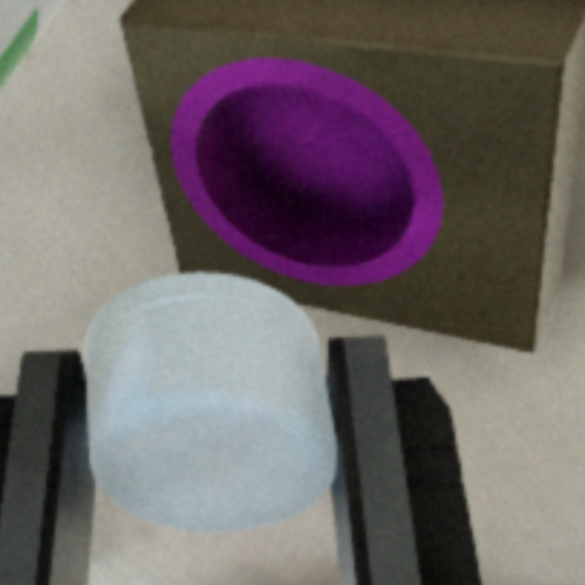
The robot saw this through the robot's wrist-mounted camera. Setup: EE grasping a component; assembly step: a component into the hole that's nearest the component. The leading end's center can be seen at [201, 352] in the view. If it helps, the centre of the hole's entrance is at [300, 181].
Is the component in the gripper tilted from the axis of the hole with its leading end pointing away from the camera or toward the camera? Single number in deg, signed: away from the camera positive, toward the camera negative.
+10
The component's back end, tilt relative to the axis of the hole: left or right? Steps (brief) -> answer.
Leading end at [201, 352]
20 mm back along its center line: [200, 475]
If it were straight, that would be at [135, 464]
The difference has a component of 61.4 px right
At about 7.88 px/mm, that's 61.4 / 7.88 = 7.8 mm
Its back end leans asin(7.8 / 20) = 23° that way, so its leading end points left
=> Right
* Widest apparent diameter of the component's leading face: 235 px
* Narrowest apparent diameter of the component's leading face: 150 px
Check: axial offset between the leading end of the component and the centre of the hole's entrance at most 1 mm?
No
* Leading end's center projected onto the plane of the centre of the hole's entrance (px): [302, 180]
